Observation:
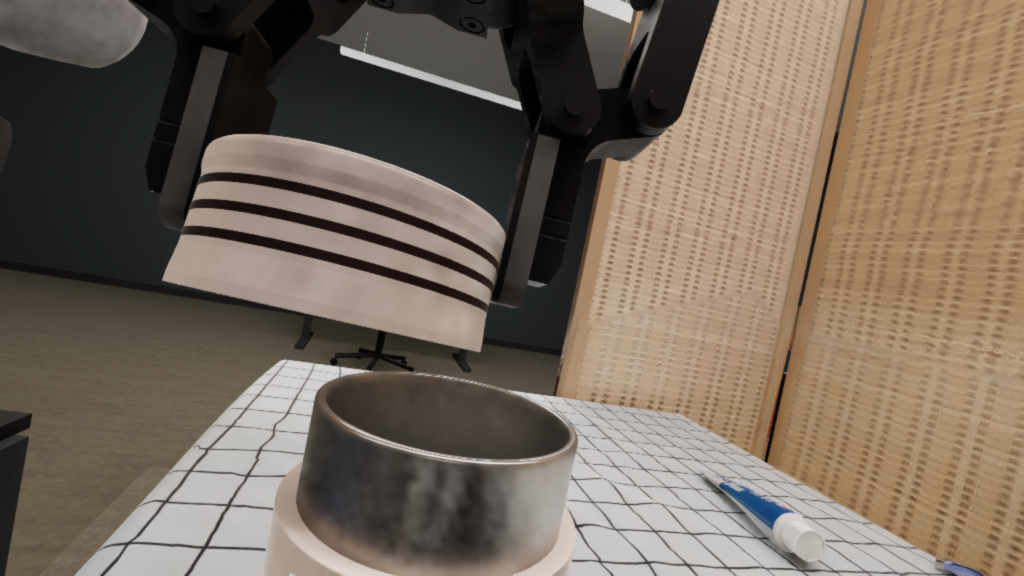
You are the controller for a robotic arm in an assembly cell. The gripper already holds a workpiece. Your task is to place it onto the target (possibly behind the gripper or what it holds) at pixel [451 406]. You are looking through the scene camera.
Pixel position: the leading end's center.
(337, 320)
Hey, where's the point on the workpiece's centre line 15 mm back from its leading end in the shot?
(355, 253)
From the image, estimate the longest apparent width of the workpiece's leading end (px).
324 px
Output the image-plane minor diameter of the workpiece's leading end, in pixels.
3 px
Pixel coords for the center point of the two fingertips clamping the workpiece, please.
(357, 262)
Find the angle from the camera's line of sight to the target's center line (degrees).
73.5°
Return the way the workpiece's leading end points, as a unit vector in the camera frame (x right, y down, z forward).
[-0.22, 0.97, -0.14]
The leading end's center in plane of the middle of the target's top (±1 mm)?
no
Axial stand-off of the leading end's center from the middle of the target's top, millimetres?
13.2 mm
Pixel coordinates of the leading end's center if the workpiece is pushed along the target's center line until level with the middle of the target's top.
(325, 379)
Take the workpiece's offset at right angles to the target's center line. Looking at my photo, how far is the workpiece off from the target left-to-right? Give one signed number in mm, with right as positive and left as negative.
-27.2 mm
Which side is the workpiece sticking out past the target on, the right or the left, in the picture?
left
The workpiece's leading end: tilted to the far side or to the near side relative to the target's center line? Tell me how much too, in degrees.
near side, 9.3°
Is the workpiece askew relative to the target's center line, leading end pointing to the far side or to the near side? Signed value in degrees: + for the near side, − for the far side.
9.3
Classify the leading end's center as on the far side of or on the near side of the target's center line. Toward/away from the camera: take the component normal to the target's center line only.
far side
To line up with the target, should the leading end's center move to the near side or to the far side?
near side
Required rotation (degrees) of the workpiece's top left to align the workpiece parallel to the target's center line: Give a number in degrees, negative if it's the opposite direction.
3.2
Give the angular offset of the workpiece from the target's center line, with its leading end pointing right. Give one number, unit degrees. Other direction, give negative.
-3.2
